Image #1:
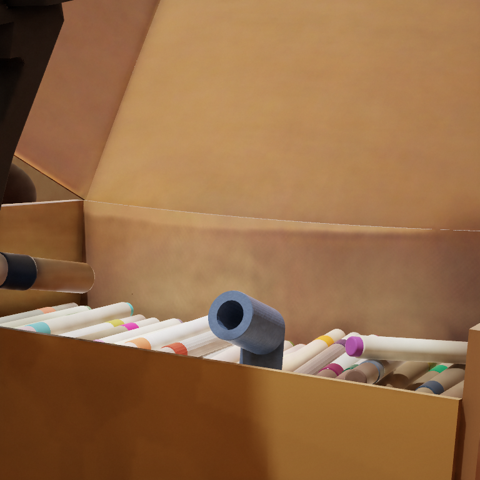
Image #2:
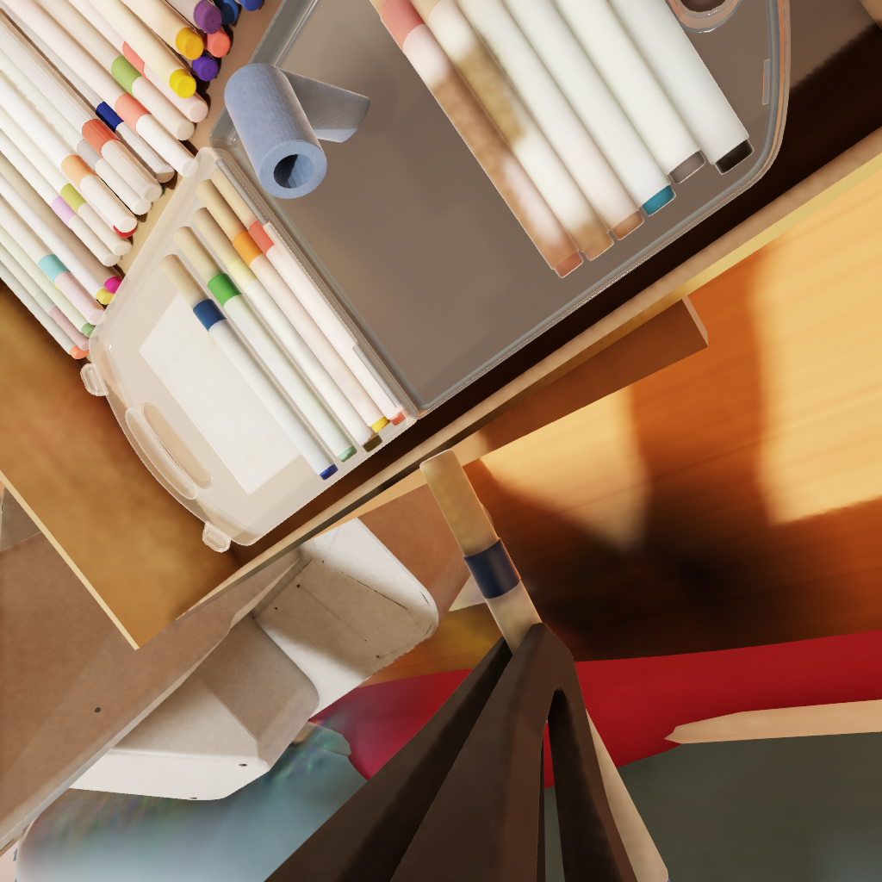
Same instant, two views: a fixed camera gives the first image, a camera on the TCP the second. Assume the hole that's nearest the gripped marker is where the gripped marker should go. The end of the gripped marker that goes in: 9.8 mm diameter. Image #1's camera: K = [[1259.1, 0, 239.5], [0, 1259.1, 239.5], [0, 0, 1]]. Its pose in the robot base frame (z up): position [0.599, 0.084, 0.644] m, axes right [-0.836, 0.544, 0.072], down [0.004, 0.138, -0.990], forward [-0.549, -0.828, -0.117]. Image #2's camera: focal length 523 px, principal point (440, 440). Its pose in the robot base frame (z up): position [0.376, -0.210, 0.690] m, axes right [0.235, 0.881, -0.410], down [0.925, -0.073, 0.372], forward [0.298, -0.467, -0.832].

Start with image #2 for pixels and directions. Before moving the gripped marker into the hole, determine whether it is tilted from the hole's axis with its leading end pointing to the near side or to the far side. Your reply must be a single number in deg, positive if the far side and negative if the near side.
-13
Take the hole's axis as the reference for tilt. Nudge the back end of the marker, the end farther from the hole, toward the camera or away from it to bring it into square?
Toward the camera
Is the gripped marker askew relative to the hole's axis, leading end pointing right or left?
left
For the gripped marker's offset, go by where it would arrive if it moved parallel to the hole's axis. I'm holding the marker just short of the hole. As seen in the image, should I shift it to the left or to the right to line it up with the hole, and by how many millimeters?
To the left, 1.8 mm
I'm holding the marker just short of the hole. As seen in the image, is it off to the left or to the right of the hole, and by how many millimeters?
To the right, 1.8 mm
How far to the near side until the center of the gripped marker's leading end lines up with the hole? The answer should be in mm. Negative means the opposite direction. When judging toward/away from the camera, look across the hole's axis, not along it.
9.0
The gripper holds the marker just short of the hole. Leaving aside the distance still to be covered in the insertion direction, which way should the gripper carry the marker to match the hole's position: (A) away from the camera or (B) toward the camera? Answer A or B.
B
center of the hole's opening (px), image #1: (230, 315)
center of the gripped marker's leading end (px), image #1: (84, 278)
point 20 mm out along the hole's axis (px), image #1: (204, 302)
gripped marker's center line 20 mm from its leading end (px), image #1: (39, 274)
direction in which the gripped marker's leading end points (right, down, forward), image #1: [0.59, 0.09, 0.80]
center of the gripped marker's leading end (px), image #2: (435, 455)
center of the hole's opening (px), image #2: (294, 171)
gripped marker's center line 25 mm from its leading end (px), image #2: (479, 542)
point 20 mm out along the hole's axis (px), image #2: (321, 229)
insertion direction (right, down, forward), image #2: [-0.42, -0.88, 0.21]
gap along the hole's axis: 87.1 mm
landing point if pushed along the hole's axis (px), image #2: (310, 191)
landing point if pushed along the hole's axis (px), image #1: (216, 334)
